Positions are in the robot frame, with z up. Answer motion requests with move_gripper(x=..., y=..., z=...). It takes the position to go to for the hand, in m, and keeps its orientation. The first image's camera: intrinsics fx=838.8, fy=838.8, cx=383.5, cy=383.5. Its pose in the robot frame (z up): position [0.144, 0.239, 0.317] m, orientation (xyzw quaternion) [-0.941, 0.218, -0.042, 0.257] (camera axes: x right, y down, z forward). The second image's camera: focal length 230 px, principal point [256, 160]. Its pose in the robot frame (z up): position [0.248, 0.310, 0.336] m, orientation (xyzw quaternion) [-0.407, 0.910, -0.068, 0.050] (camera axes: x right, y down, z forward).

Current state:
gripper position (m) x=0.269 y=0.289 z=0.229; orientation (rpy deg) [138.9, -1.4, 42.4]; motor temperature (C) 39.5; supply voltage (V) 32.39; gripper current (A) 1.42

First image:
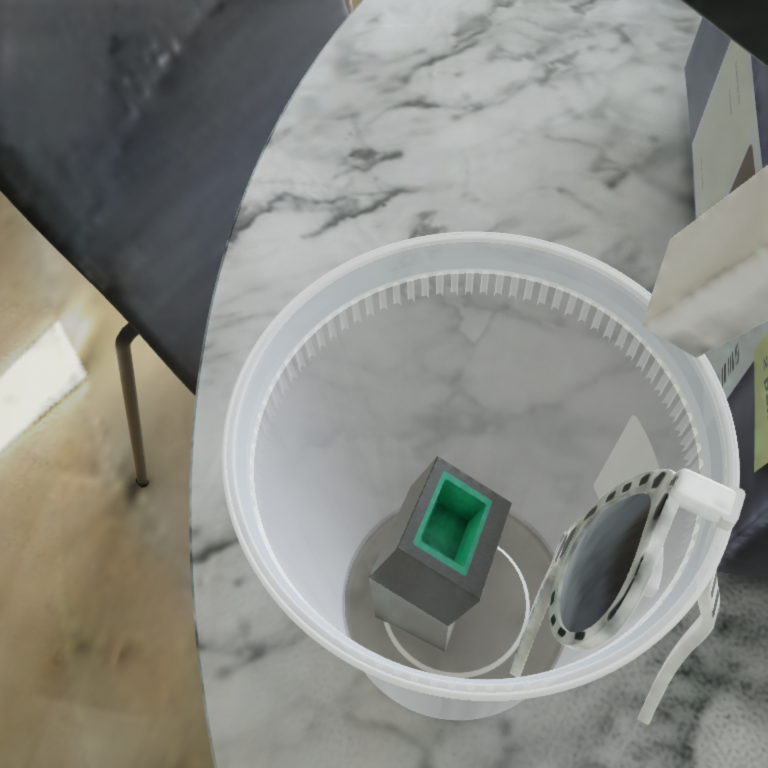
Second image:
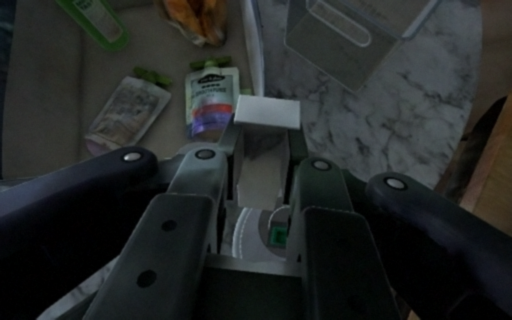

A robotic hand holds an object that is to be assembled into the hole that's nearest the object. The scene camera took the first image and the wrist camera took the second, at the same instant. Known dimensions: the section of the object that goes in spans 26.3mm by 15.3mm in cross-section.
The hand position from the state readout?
x=0.269 y=0.289 z=0.229
